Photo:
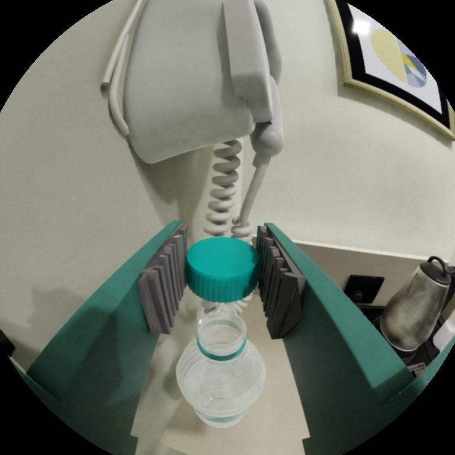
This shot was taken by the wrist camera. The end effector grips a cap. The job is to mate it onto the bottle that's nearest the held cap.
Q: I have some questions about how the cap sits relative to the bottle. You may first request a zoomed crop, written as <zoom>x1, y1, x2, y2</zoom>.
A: <zoom>150, 220, 300, 370</zoom>
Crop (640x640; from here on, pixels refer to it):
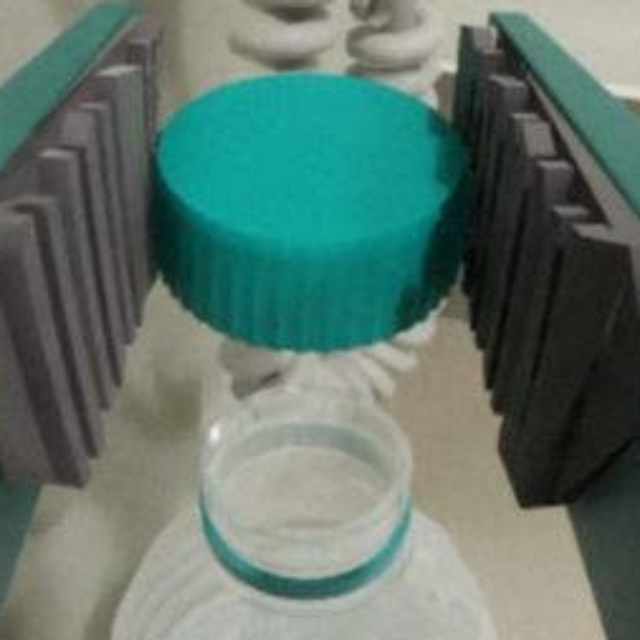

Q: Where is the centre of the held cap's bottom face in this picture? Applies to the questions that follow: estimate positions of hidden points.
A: (308, 239)

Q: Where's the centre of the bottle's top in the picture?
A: (306, 453)

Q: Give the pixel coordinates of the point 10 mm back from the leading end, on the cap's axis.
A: (310, 160)

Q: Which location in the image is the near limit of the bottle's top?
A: (305, 540)

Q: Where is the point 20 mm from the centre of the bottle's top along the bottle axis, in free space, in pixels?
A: (307, 351)

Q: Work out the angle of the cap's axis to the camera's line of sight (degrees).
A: 50

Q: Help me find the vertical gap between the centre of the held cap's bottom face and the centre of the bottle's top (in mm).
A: 36

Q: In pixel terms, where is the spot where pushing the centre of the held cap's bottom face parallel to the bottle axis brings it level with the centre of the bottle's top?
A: (305, 450)

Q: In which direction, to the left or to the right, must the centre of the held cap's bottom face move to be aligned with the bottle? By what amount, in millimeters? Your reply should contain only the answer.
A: 0 mm

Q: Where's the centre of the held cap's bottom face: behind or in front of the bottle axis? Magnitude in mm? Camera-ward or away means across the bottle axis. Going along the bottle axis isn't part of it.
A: 1 mm behind

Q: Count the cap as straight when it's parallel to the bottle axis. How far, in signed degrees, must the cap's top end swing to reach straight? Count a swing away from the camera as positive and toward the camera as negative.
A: +4°

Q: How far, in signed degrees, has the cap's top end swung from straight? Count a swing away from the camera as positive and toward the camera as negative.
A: -4°
